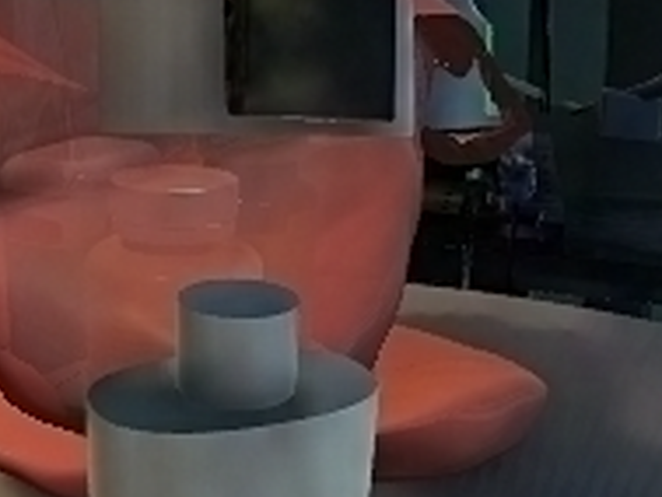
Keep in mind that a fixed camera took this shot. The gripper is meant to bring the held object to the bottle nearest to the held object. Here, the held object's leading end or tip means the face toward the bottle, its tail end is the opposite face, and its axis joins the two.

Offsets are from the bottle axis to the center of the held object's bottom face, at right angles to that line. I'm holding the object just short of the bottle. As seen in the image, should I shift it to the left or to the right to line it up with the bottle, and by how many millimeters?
To the left, 2.5 mm

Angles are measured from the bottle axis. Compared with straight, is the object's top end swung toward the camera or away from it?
The top end is swung away from the camera.
